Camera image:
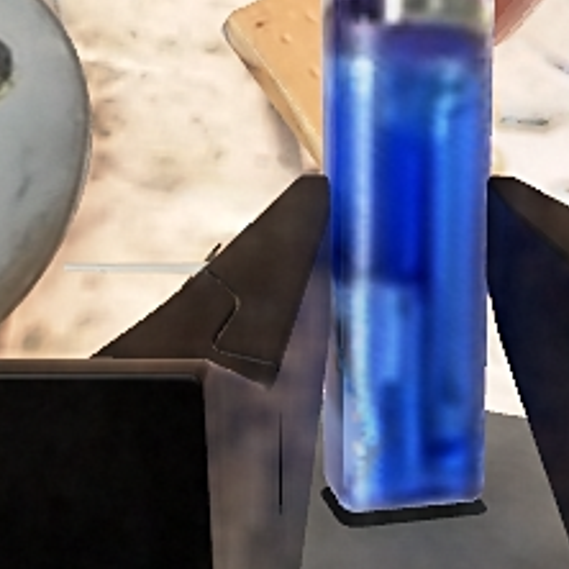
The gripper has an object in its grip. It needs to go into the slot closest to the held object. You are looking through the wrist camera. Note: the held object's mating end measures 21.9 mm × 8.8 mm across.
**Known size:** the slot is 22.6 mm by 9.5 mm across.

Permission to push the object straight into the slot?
No. Turn the object 2° counterclockwise, as seen from its rear end. Then slide it straight in.
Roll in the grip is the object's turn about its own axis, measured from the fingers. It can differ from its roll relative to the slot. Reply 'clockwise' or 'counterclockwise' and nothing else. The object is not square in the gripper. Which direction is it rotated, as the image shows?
counterclockwise
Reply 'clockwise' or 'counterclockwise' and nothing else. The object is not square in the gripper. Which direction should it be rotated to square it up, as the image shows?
clockwise
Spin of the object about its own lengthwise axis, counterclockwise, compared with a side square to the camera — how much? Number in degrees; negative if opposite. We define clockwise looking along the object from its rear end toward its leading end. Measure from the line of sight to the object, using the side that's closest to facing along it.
16
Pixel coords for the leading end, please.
(402, 493)
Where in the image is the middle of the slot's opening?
(402, 500)
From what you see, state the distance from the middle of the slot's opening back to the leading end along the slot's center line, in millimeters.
1.2
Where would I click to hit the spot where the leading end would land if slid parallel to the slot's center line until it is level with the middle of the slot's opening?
(402, 502)
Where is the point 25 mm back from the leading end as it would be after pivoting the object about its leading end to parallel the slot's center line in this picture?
(409, 322)
